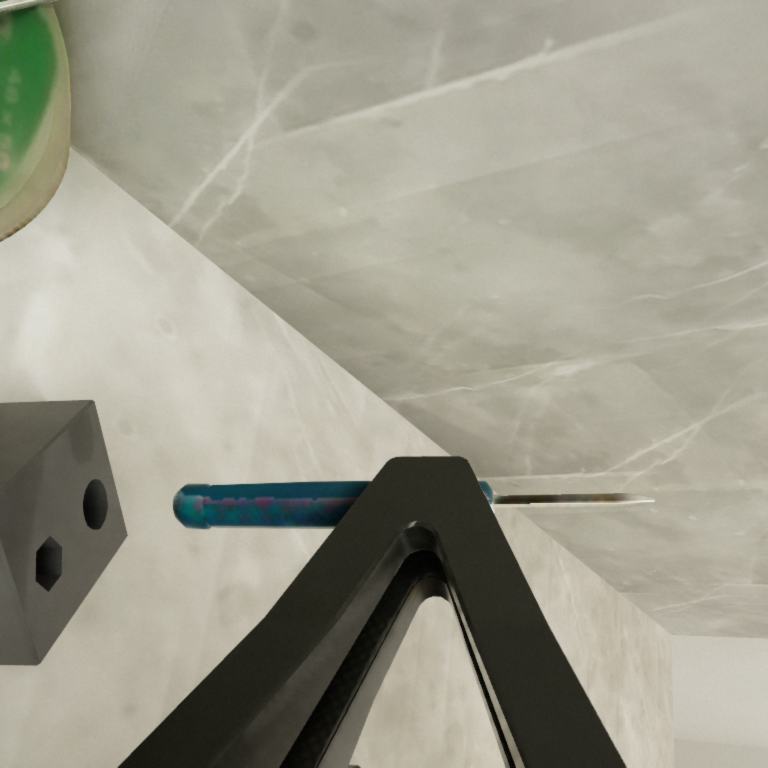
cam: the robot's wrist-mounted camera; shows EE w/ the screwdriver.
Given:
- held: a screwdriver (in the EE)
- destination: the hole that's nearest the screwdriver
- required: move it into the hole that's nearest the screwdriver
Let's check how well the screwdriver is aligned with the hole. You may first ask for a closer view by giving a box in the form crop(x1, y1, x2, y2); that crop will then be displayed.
crop(40, 350, 350, 660)
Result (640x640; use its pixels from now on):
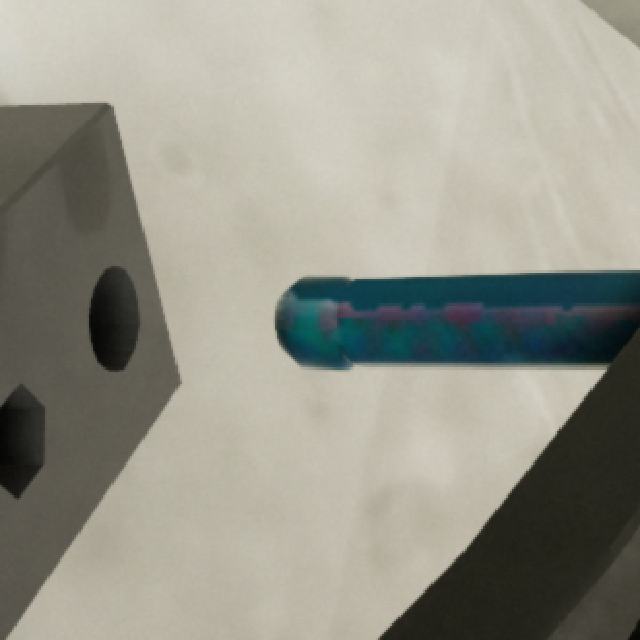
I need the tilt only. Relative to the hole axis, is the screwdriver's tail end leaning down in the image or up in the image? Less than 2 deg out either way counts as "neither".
neither
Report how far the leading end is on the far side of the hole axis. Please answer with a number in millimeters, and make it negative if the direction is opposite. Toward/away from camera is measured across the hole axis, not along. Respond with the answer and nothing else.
0
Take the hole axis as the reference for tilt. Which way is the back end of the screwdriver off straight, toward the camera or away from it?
Toward the camera, by 4°.
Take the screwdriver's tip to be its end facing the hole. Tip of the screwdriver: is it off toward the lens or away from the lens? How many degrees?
Away from the lens, 4°
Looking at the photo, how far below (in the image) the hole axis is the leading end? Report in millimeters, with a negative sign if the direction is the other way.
0
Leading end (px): (284, 322)
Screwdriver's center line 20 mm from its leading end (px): (508, 319)
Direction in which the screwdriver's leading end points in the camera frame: [-0.98, 0.04, 0.20]
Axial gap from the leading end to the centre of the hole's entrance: 15 mm
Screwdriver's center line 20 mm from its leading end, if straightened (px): (513, 318)
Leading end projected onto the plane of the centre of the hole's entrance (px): (114, 324)
